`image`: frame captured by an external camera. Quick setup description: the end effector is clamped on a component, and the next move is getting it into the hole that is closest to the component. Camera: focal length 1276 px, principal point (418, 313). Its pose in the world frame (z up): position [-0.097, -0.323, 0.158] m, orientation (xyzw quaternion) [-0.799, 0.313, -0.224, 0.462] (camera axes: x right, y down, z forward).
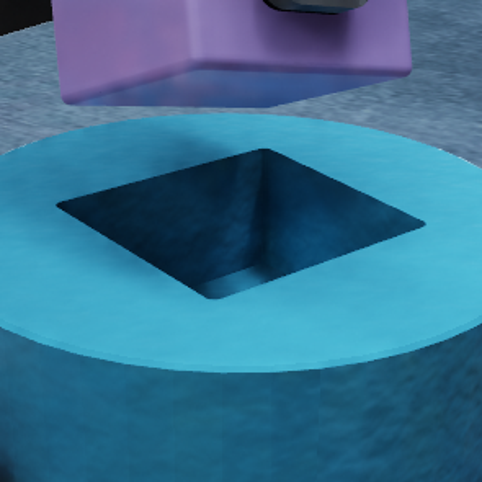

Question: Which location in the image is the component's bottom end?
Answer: (237, 91)
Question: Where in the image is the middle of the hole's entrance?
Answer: (242, 214)
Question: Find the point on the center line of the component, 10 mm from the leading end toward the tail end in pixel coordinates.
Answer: (232, 41)
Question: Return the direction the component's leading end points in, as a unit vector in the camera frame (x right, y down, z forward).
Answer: [0.08, 1.00, 0.06]
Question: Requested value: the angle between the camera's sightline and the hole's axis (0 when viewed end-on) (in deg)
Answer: 65.8
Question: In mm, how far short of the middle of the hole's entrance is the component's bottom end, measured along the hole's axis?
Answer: 27.1 mm
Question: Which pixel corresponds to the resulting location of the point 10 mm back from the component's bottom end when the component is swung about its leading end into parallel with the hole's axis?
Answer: (237, 42)
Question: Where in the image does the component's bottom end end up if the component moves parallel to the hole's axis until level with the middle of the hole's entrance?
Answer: (236, 215)
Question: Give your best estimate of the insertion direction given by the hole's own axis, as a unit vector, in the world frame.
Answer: [0.00, 0.00, -1.00]
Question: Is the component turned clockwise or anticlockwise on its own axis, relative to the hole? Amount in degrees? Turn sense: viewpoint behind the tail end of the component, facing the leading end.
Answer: 2.1° clockwise
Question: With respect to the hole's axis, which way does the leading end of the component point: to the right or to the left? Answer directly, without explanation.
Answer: right
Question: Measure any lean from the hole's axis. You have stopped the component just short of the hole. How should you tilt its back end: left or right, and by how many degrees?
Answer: Right, 5.2°
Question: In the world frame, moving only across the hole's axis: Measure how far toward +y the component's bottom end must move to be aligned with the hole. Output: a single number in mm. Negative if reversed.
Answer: -0.4
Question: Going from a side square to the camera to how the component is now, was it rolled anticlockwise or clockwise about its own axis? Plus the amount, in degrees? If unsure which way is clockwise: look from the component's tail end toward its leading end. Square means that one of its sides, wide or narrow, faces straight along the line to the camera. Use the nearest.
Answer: 35.4° anticlockwise
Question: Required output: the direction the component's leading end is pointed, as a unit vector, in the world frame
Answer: [-0.20, -0.40, -0.90]
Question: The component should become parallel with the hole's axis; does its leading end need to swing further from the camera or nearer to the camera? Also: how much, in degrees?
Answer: 26.0° further
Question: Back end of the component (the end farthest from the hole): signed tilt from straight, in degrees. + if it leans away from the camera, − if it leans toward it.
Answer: 26.0°
